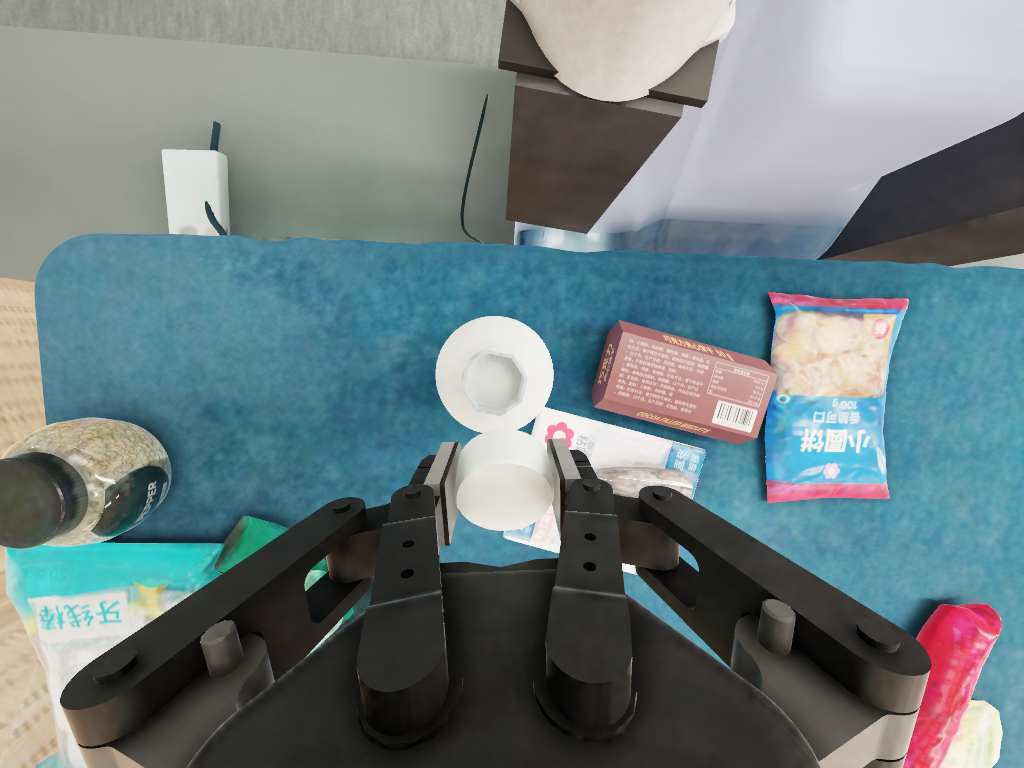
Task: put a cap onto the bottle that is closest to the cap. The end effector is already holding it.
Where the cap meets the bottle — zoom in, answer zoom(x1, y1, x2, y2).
zoom(350, 320, 630, 600)
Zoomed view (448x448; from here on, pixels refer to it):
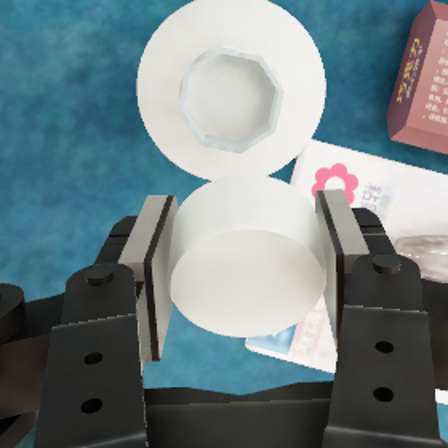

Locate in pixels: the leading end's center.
[246, 232]

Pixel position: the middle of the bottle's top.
[230, 101]

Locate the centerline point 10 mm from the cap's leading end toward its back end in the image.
[246, 262]

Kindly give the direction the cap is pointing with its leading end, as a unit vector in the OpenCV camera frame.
[-0.04, -0.51, 0.86]

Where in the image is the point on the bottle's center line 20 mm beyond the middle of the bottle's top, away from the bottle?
[230, 109]

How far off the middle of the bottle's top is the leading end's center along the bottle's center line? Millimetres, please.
Unclear from nearly end-on: probably 17 to 35 mm. A look from the side would settle it.

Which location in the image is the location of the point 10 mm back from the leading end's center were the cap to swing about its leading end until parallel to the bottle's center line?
[246, 246]

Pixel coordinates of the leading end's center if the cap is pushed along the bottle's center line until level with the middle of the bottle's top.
[244, 205]

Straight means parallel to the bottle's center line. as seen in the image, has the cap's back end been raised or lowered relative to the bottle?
it's been lowered.

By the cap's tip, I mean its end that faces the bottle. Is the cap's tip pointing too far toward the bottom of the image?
No

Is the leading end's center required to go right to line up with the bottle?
No

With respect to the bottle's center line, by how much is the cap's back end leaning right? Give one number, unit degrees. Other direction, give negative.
0

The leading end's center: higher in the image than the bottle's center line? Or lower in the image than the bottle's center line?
Lower

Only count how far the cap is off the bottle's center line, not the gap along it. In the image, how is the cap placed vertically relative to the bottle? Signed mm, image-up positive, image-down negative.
-30.0 mm
